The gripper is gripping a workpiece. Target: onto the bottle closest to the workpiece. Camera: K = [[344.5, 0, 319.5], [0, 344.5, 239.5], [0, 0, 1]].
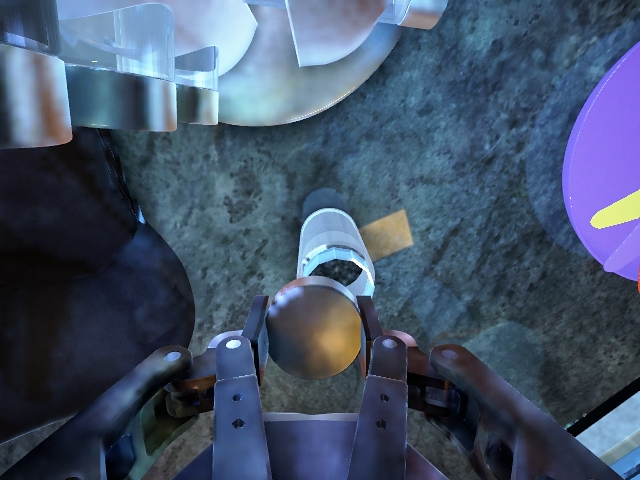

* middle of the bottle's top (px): (337, 290)
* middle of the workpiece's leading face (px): (314, 320)
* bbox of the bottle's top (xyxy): [301, 256, 374, 322]
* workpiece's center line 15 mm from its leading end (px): (314, 333)
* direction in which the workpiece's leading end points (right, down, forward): [-0.01, -0.15, 0.99]
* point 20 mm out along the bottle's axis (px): (341, 311)
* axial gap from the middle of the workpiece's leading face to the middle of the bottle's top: 15.8 mm
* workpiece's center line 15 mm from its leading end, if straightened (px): (314, 339)
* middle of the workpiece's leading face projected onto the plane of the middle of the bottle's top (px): (314, 303)
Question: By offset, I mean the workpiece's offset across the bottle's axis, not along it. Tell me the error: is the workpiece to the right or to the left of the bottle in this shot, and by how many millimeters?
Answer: To the left, 12.5 millimeters
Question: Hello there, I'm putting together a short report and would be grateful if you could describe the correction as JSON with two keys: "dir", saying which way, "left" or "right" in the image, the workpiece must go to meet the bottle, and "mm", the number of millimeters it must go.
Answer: {"dir": "right", "mm": 12.5}
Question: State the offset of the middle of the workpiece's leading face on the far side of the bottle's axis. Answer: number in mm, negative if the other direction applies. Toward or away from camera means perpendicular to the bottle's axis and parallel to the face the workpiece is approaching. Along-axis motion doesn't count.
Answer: +6.1
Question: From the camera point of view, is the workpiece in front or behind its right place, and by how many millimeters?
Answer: Behind, 6.1 mm
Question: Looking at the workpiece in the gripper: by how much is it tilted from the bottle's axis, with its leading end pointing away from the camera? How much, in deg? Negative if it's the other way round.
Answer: +10.6
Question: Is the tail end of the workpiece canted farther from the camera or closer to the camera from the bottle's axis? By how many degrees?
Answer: closer, 10.6 degrees
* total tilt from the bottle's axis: 10.6 degrees
